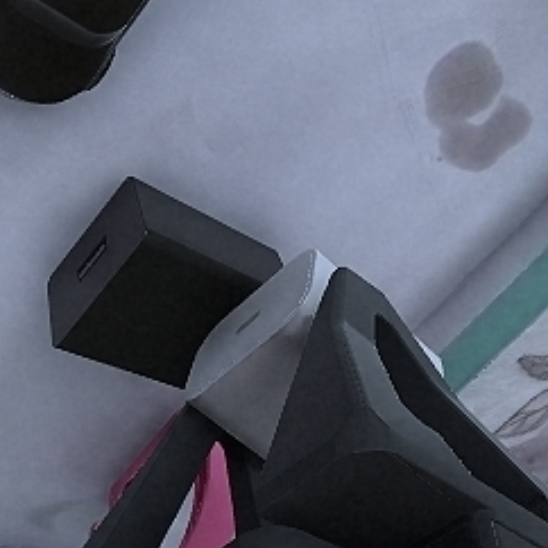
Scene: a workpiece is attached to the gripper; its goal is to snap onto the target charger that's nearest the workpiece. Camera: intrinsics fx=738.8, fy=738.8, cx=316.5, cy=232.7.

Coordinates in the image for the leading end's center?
(319,339)
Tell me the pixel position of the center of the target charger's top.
(184,328)
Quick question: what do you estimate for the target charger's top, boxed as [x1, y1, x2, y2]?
[52, 235, 303, 403]
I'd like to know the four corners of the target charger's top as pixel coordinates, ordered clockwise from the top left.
(146,235), (303,310), (215,403), (52,349)
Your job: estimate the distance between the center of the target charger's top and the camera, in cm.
19.6 cm
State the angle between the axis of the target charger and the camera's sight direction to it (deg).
44
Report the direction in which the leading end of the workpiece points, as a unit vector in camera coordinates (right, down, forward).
[0.07, -0.48, 0.87]
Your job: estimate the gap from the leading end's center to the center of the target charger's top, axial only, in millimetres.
17
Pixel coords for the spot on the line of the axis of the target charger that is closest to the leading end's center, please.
(198,375)
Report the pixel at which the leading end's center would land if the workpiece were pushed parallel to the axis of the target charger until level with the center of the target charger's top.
(298,296)
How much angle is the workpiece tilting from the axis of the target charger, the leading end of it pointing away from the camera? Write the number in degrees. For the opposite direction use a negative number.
14
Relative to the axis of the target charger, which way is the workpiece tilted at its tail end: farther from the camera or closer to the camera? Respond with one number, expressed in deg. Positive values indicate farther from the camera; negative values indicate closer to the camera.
-14
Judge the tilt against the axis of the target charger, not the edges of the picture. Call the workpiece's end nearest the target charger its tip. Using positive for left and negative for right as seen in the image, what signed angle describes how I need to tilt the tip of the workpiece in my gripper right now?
21°
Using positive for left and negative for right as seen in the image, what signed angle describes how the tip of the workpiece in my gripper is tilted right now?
-21°
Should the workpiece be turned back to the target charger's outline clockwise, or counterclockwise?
counterclockwise
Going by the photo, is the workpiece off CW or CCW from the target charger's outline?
It's off 2° CW.
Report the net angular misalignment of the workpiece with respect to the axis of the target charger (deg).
25
